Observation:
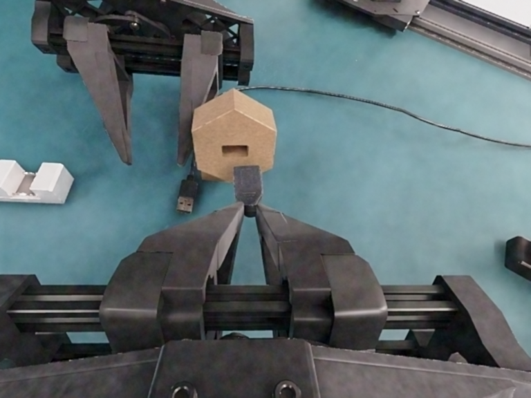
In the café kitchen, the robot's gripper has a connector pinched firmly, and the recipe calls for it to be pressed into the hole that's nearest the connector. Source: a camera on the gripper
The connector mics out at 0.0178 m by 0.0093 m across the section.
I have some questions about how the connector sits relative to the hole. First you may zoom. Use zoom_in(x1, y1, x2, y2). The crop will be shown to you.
zoom_in(200, 130, 320, 250)
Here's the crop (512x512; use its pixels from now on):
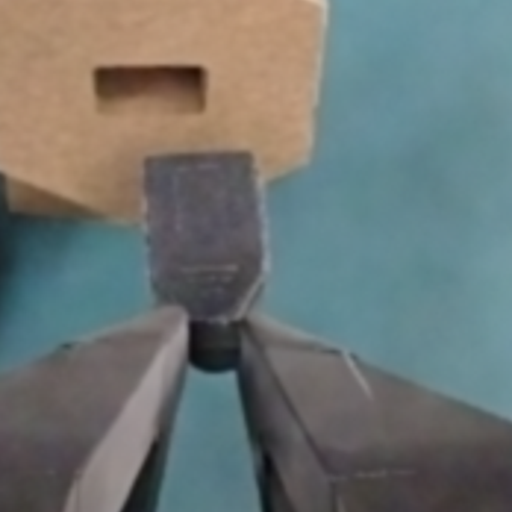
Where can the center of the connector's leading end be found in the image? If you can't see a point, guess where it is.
[199, 169]
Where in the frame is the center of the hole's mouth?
[151, 91]
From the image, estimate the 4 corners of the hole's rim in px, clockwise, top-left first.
[91, 65], [208, 64], [207, 115], [94, 116]
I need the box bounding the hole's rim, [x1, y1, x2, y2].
[91, 64, 208, 116]
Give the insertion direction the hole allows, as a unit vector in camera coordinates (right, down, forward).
[-0.11, -0.72, 0.68]
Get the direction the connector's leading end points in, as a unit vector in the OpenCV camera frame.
[-0.10, -0.82, 0.56]
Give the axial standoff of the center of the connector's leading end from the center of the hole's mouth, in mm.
17.6 mm
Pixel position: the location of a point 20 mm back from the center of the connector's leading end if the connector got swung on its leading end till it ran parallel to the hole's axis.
[207, 260]
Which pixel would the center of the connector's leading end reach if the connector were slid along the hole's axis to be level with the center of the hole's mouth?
[192, 99]
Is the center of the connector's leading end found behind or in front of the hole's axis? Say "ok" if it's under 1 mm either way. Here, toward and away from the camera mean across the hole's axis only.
behind
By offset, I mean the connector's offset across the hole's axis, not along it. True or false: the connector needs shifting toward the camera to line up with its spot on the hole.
True
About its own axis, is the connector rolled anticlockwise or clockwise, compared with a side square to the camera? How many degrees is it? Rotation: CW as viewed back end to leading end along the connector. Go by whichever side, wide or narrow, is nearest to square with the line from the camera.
clockwise, 3°
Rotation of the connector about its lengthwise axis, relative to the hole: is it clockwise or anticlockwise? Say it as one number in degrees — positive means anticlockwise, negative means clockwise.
+1
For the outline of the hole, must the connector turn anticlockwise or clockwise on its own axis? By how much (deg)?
clockwise, 1°
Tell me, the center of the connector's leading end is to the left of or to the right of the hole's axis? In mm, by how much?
right, 6.7 mm
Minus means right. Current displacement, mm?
-6.7 mm
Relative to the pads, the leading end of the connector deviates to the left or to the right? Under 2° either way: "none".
left
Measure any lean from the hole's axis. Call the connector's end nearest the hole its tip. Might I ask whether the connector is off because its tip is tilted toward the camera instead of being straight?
Yes
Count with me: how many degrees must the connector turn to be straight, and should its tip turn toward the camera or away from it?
9 degrees, away from the camera.
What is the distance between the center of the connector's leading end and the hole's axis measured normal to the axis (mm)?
7.0 mm
